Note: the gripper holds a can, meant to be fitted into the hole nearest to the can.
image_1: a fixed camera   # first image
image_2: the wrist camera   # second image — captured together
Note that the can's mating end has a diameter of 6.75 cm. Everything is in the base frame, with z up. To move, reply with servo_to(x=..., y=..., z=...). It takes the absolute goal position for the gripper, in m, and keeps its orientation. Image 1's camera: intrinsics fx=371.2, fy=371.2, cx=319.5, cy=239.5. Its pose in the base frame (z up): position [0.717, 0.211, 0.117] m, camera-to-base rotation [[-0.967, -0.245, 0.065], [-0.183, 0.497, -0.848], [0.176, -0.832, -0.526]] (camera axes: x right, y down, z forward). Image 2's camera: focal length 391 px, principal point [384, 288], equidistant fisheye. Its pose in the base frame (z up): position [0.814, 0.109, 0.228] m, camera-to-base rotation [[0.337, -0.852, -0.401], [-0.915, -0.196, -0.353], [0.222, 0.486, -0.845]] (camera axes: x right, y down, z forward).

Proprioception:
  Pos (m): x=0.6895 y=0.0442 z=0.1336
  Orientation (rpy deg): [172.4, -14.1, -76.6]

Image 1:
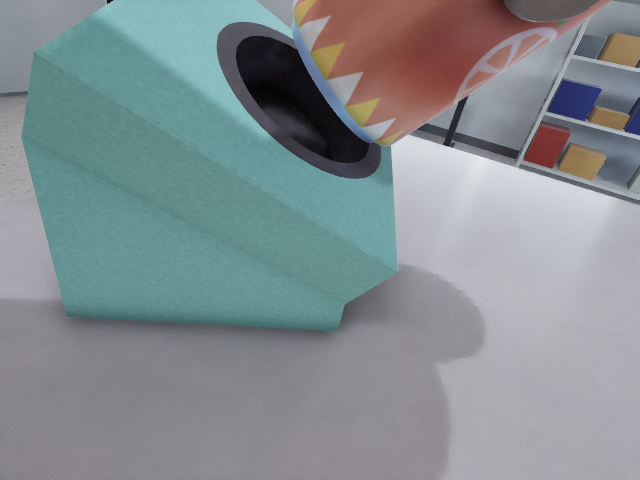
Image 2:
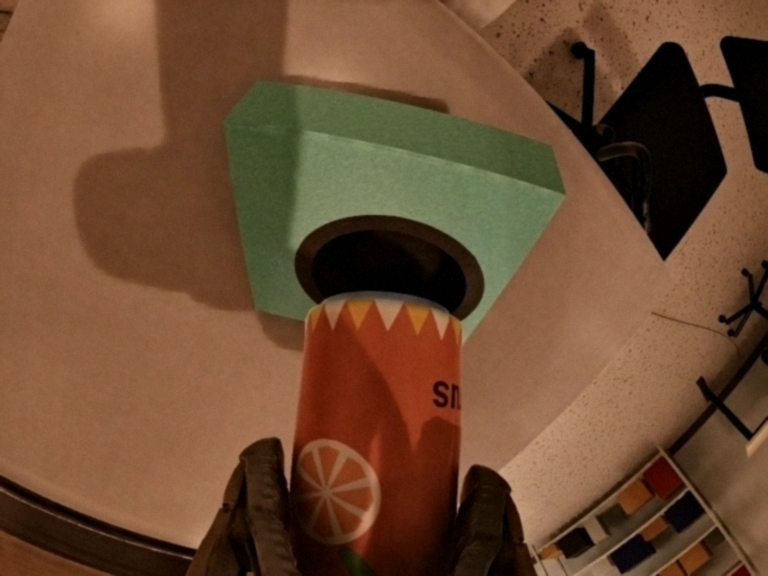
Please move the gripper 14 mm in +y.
servo_to(x=0.6895, y=0.0582, z=0.1336)

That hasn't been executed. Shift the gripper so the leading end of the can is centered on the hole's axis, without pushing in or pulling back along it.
servo_to(x=0.6937, y=0.0465, z=0.1356)
